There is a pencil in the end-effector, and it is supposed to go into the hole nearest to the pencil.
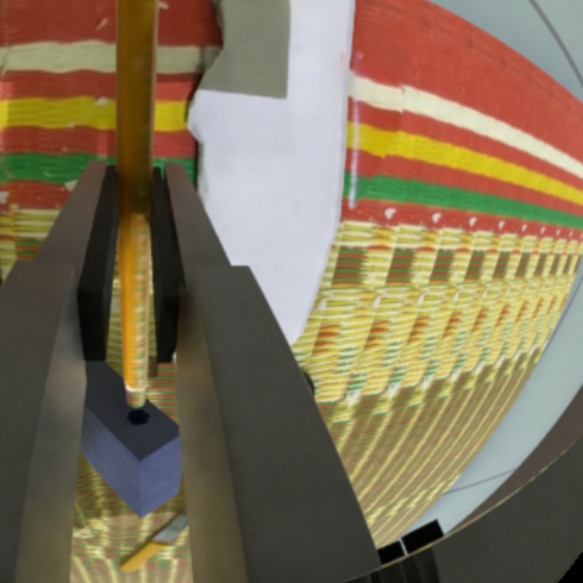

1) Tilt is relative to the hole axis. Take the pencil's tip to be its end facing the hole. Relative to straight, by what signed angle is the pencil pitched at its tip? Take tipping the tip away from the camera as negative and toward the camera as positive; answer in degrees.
-12°
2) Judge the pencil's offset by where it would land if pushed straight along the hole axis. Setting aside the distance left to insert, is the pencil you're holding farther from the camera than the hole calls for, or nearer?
Nearer
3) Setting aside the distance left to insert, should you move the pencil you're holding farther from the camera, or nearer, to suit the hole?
Farther
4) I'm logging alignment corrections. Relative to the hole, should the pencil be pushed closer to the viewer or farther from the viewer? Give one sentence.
It should be pushed farther from the viewer.
